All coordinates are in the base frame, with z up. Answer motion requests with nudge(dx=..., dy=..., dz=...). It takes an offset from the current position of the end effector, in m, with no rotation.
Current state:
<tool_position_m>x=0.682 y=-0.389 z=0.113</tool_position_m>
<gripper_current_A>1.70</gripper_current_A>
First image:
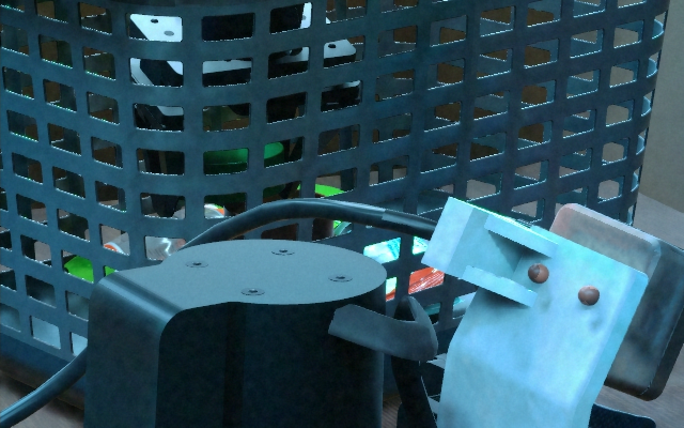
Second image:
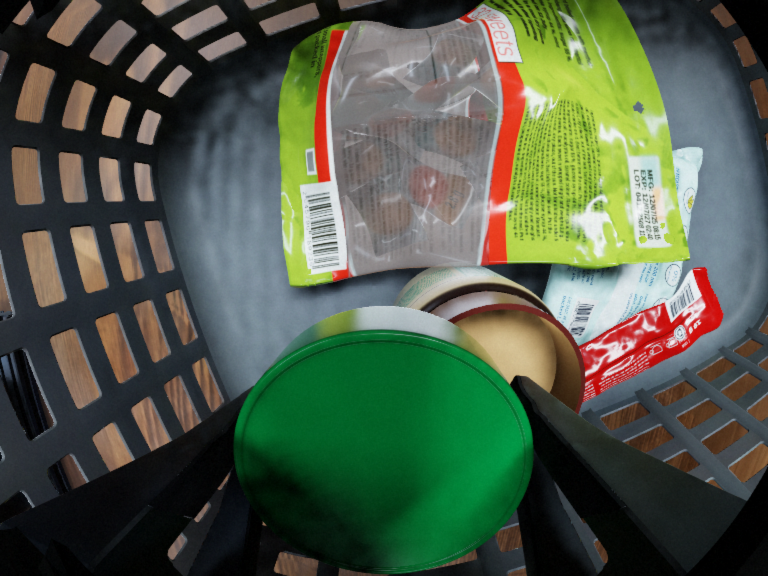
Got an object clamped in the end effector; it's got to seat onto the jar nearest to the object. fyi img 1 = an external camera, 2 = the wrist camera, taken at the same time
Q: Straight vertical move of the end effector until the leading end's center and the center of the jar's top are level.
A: nudge(dx=0.000, dy=0.000, dz=-0.014)

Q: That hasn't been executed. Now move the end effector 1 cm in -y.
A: nudge(dx=0.000, dy=-0.010, dz=0.000)
